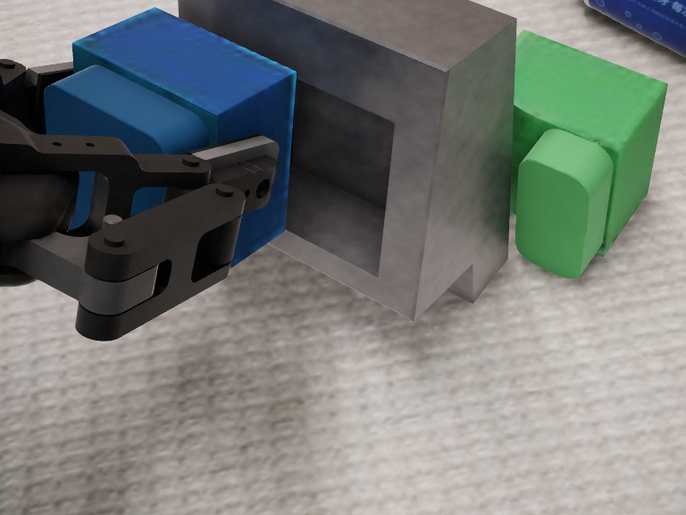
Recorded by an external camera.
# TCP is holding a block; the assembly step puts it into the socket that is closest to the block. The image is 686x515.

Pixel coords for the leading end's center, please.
[221, 120]

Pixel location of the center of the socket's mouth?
[309, 167]

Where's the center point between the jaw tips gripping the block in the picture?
[183, 127]

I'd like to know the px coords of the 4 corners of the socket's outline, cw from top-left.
[238, 52], [394, 122], [378, 277], [238, 204]

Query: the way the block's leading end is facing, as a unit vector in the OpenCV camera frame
[0.60, -0.45, 0.66]

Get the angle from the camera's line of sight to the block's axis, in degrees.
50

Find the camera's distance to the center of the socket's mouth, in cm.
39.5 cm

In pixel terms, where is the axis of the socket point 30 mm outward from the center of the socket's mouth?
[255, 208]

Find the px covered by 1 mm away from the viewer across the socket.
1.9

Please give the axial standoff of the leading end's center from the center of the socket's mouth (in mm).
11.2

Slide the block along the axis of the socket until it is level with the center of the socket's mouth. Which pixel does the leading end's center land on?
[242, 107]

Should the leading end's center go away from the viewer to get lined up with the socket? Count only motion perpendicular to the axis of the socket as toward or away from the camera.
no

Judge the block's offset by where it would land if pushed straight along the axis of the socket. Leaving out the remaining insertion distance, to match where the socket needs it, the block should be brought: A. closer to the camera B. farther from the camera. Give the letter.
A

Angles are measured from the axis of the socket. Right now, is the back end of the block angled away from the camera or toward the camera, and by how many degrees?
Toward the camera, 2 degrees

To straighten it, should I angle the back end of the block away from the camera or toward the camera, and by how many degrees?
Away from the camera, 2 degrees
